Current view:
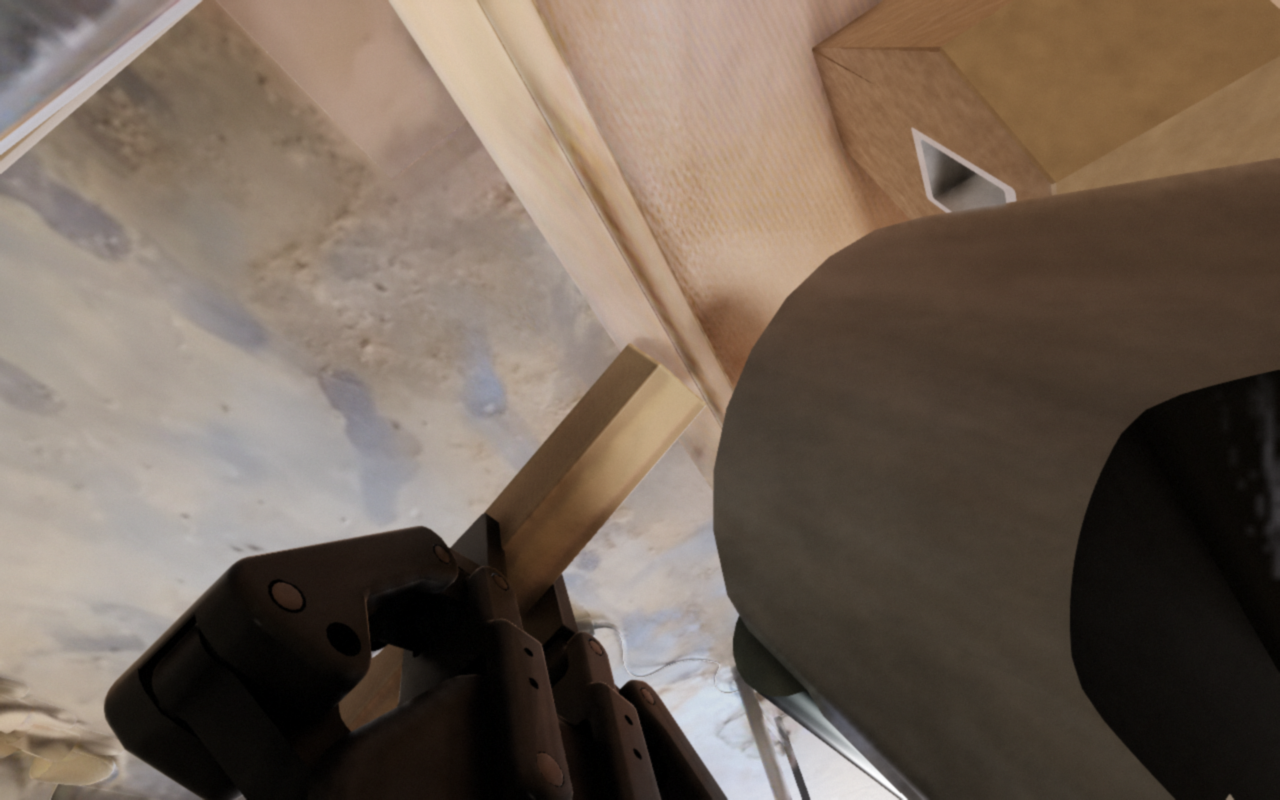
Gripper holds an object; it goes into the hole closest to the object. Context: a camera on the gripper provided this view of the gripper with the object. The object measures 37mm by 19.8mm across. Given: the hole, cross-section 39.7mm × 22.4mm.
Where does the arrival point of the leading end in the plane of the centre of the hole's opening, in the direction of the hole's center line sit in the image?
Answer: [971, 194]
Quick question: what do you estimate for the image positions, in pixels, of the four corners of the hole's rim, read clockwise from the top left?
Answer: [920, 138], [1004, 190], [1012, 256], [933, 197]
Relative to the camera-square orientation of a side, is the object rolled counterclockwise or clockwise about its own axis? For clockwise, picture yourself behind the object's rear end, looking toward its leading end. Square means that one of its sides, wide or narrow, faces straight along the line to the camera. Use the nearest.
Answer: clockwise
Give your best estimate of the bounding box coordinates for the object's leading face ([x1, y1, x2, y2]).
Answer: [628, 341, 708, 404]
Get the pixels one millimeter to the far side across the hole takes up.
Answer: 1.5
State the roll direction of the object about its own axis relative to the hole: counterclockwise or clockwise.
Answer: counterclockwise
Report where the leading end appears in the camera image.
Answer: [665, 371]
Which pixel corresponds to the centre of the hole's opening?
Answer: [964, 194]
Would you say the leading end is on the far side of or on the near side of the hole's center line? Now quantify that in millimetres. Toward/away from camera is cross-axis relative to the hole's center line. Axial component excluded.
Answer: 4 mm to the near side
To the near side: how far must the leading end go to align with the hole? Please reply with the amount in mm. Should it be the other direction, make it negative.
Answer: -4
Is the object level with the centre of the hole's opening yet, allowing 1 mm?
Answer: no
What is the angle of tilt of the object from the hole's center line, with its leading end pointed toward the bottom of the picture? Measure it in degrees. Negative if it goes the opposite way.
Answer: -19.3
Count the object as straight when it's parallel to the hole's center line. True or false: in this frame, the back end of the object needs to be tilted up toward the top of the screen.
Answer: True
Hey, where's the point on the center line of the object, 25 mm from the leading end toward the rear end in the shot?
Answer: [614, 431]
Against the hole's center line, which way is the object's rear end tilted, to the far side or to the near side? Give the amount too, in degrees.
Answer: 10.8 degrees to the near side
